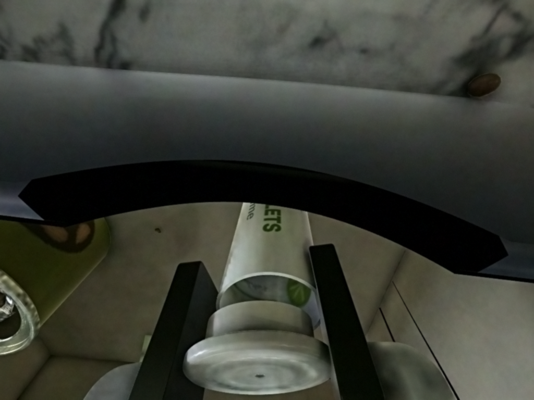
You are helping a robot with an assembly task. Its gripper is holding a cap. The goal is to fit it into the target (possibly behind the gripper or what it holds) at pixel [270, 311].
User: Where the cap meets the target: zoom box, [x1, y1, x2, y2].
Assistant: [150, 170, 380, 400]
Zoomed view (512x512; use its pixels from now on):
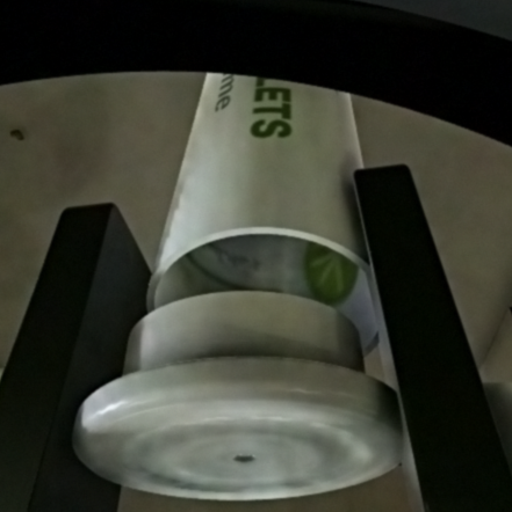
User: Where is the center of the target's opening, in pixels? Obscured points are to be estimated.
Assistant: (267, 314)
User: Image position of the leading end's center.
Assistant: (244, 348)
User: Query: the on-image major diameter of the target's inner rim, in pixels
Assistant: 227 px
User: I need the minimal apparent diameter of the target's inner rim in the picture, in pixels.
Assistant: 145 px
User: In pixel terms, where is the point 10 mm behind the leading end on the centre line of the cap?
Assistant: (244, 448)
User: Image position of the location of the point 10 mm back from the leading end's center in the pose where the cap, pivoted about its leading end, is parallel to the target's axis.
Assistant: (237, 441)
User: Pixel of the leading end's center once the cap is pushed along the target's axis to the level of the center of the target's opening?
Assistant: (246, 322)
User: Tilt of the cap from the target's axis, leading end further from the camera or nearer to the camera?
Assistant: Nearer
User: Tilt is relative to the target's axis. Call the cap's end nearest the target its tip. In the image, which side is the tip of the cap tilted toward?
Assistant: Left
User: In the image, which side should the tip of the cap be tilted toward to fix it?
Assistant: Right
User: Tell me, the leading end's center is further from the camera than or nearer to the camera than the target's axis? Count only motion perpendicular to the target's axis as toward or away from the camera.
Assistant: Further
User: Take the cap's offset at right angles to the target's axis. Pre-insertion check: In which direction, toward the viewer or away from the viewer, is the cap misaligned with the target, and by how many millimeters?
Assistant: Away from the viewer, 1.9 mm
